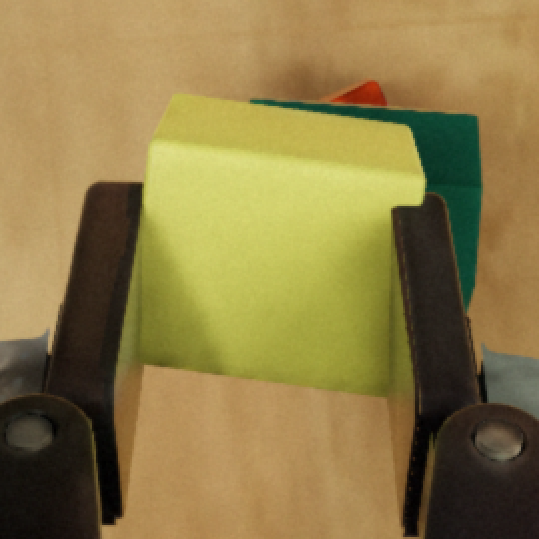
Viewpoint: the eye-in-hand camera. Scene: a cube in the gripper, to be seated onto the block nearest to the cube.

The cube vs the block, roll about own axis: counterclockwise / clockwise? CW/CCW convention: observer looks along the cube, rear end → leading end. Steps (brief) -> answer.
Across its leading end, its midline runs from (159,196) to (395,229)
Matched to the block, that would run from (158,203) to (396,222)
So it's rolled about 3° clockwise
Answer: clockwise
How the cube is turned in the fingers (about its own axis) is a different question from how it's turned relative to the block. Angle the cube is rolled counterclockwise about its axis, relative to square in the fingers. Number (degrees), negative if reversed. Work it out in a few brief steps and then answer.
Across its leading end, its midline runs from (159,196) to (395,229)
Square in the fingers, that would run from (158,210) to (396,215)
So it's rolled about 7° clockwise
Answer: -7
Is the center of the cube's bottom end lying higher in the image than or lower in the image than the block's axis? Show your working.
Leading end at (277,212), block at (359,229)
Gap along the axis ≈ 20.9 mm
Pushed straight on, it lands at (278,198)
Its miss has a component of 31.6 px up in the image
Scale that way ≈ 6.31 px/mm
Offset = 31.6 / 6.31 = 5.0 mm
Answer: higher
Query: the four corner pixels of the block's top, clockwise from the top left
(244,166), (485,186), (475,293), (235,273)
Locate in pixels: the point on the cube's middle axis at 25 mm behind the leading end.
(276,240)
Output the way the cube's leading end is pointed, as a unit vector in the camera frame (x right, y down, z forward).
[0.01, -0.08, 1.00]
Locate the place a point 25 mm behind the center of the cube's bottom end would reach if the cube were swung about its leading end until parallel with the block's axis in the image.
(275,235)
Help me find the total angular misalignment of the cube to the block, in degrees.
2 degrees
